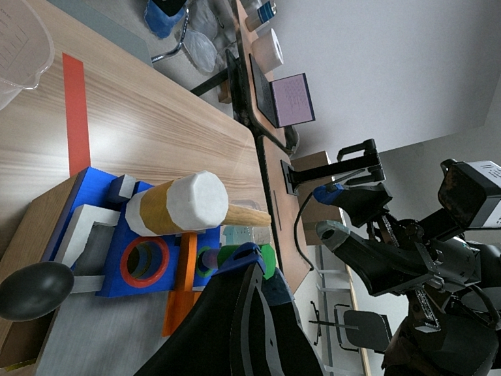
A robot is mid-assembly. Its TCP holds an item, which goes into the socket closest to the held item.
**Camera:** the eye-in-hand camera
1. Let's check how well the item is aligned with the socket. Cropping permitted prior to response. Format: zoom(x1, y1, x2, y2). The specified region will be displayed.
zoom(160, 200, 260, 300)
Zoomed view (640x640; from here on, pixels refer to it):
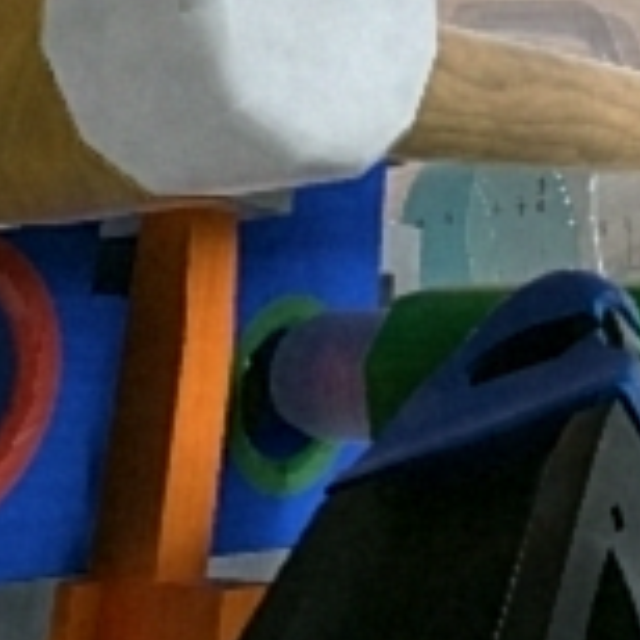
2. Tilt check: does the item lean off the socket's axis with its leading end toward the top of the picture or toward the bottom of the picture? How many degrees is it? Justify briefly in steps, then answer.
Leading end at (310, 371)
20 mm back along its center line: (409, 376)
If it were straight, that would be at (423, 366)
The difference has a component of 9.1 px toward the bottom of the picture
At about 8.1 px/mm, that's 9.1 / 8.1 = 1.1 mm
Its back end leans asin(1.1 / 20) = 3° that way, so its leading end points toward the top of the picture
Answer: 3° up
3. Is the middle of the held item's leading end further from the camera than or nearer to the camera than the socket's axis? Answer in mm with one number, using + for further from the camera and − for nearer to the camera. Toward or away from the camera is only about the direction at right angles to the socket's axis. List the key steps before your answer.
Leading end at (310, 371), socket at (293, 392)
Gap along the axis ≈ 5.5 mm
Pushed straight in, it lands at (281, 372)
Its miss has a component of 12.9 px nearer to the camera
Scale that way ≈ 4.92 px/mm
Offset = 12.9 / 4.92 = 2.6 mm
Answer: -2.6
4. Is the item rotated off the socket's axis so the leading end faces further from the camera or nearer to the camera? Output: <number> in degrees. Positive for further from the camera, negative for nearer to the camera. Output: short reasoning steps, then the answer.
Leading end at (310, 371)
20 mm back along its center line: (409, 376)
If it were straight, that would be at (423, 366)
The difference has a component of 12.5 px nearer to the camera
At about 4.66 px/mm, that's 12.5 / 4.66 = 2.7 mm
Its back end leans asin(2.7 / 20) = 8° that way, so its leading end points further from the camera
Answer: 8
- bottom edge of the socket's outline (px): (289, 468)
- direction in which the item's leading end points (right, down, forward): [-0.79, 0.20, 0.58]
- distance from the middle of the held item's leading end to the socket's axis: 3.8 mm
